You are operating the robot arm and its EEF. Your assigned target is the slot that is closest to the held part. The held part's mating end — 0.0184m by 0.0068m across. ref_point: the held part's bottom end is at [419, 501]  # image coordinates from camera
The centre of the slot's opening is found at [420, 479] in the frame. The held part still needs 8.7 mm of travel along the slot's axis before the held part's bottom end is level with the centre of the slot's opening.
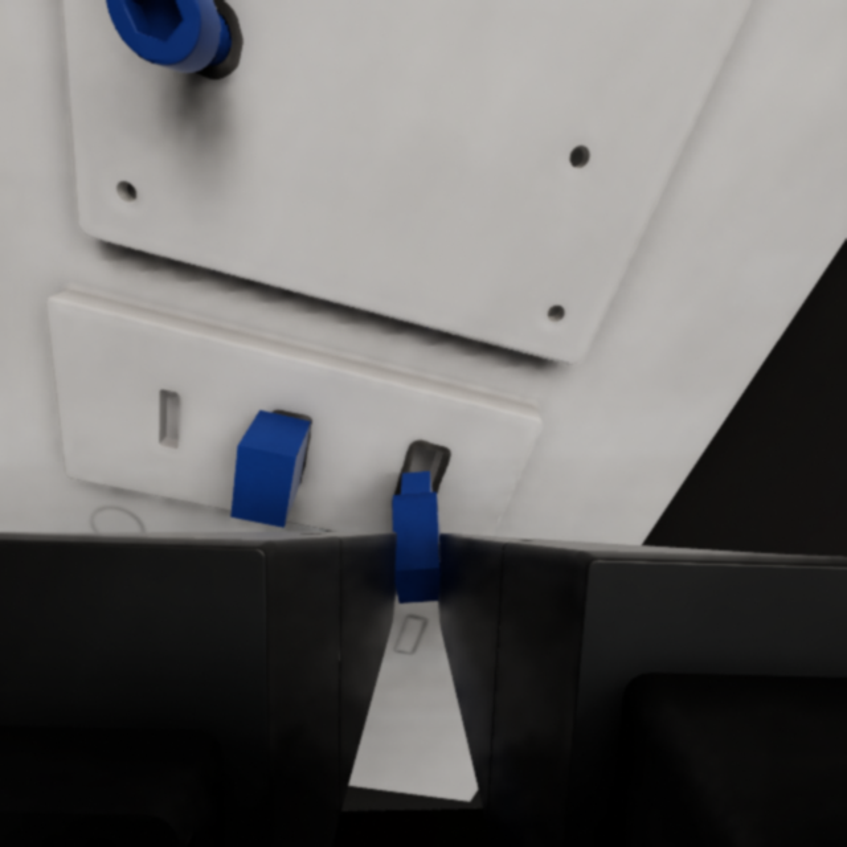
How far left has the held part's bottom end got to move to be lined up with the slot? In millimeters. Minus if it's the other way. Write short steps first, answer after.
Leading end at [419, 501], slot at [420, 479]
Gap along the axis ≈ 8.7 mm
Pushed straight in, it lands at [420, 480]
Its miss has a component of 0.7 px left
Scale that way ≈ 3.76 px/mm
Offset = 0.7 / 3.76 = 0.2 mm
Answer: -0.2
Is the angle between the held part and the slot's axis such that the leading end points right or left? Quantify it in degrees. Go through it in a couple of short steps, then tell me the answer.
Leading end at [419, 501]
20 mm back along its center line: [419, 562]
If it were straight, that would be at [419, 560]
The difference has a component of 0.4 px left
At about 4.66 px/mm, that's 0.4 / 4.66 = 0.1 mm
Its tail end leans asin(0.1 / 20) = 0° that way
Answer: 0°
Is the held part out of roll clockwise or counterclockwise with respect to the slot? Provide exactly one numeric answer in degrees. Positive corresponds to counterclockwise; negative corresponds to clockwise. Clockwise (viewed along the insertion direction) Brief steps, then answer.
Across its leading end, its midline runs from [406, 502] to [433, 500]
Matched to the slot, that would run from [406, 498] to [432, 504]
So it's rolled about 21° counterclockwise
Answer: 21
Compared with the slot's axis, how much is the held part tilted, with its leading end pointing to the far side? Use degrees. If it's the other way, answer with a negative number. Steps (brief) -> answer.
If it were straight, the held part would be seen about 39° from end-on
It's seen about 40° from end-on
Its tail end leans 40 - 39 = 1° to the far side, so its leading end points to the near side
Answer: -1
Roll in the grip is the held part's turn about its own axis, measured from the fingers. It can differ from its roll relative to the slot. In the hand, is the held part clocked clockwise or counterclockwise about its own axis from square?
Counterclockwise
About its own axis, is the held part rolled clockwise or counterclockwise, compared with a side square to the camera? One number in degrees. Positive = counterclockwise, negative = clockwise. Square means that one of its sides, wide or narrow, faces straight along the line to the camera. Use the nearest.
7
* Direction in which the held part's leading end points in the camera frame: [0.00, -0.51, 0.86]
